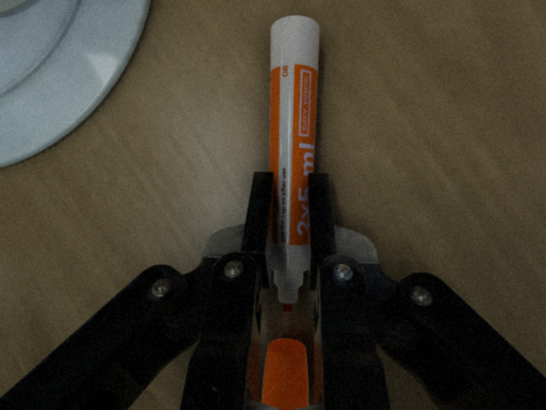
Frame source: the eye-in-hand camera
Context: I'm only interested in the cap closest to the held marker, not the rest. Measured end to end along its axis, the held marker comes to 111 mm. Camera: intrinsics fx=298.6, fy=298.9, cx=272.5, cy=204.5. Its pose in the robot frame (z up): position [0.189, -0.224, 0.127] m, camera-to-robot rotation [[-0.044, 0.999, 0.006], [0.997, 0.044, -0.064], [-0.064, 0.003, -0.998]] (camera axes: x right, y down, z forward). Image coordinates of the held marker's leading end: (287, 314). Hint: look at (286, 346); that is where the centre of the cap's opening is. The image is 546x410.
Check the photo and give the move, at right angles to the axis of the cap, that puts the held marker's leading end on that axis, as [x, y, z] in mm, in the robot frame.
[0.0, 0.3, 1.8]

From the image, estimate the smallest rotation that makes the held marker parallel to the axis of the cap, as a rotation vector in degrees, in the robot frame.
[0, -2, -1]

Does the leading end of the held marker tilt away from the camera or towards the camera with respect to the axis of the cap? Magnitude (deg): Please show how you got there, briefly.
If it were straight, the held marker would be seen about 70° from end-on
It's seen about 67° from end-on
Its rear end leans 70 - 67 = 3° towards the camera, so its leading end points away from the camera
So: 3° away

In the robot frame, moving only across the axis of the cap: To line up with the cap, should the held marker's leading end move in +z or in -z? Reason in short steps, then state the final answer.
Move right ≈ 0.3 mm, along [-0.01, 1.00, 0.00]
Move away from the camera ≈ -1.8 mm, along [0.00, 0.00, -1.00]
z: 0.3 × 0.0 + -1.8 × -1.0 = 1.8 mm
So: +z

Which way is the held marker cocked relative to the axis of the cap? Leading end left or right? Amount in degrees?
1° right

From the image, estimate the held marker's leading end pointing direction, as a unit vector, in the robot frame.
[1.00, 0.02, -0.04]

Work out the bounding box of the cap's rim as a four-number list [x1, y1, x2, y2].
[270, 339, 303, 354]

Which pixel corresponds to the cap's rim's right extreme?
(303, 347)

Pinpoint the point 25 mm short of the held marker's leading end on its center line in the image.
(289, 252)

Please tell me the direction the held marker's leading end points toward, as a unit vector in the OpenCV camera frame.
[-0.02, 1.00, 0.05]

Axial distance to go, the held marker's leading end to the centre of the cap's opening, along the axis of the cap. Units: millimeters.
12.1 mm

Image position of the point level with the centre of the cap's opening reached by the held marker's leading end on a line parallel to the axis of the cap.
(286, 344)
